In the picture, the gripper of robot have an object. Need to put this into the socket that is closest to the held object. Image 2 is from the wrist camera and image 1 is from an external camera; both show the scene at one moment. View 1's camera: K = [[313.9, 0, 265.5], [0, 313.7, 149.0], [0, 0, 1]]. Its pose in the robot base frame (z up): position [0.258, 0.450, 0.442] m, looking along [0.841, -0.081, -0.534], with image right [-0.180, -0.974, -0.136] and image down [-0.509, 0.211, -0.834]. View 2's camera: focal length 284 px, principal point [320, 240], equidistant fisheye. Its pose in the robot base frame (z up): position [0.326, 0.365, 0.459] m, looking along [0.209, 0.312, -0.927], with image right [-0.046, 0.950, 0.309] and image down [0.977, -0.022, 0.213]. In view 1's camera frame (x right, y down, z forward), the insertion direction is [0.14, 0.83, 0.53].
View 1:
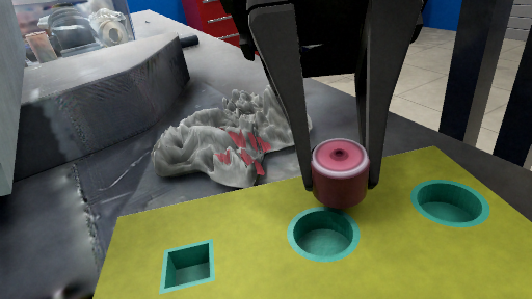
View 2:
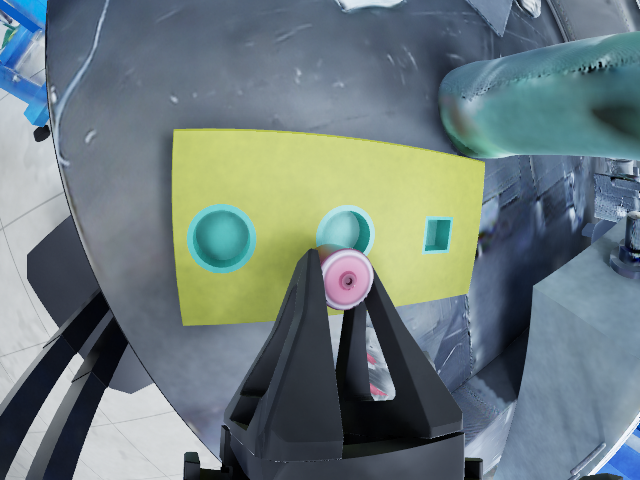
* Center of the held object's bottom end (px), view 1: [338, 186]
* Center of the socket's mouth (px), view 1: [322, 231]
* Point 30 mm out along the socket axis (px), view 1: [319, 179]
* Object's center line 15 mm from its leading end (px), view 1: [339, 163]
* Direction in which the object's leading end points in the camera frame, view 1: [0.14, 0.76, 0.64]
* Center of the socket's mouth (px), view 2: [346, 236]
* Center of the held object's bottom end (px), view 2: [328, 271]
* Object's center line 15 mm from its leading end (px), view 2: [342, 278]
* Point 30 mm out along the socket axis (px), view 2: [375, 251]
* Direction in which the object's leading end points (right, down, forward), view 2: [-0.34, -0.09, 0.93]
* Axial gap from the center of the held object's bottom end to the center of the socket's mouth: 11.9 mm
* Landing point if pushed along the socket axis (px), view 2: [320, 263]
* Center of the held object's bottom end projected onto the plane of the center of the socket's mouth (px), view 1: [339, 205]
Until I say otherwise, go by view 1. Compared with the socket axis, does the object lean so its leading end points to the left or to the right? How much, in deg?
1° left
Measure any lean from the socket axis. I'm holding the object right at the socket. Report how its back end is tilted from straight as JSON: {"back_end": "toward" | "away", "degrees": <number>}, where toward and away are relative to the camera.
{"back_end": "toward", "degrees": 8}
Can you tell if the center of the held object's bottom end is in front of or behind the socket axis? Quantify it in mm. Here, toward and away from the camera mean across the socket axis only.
16.8 mm behind
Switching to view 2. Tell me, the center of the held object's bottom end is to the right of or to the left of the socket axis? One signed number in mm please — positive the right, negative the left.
-13.6
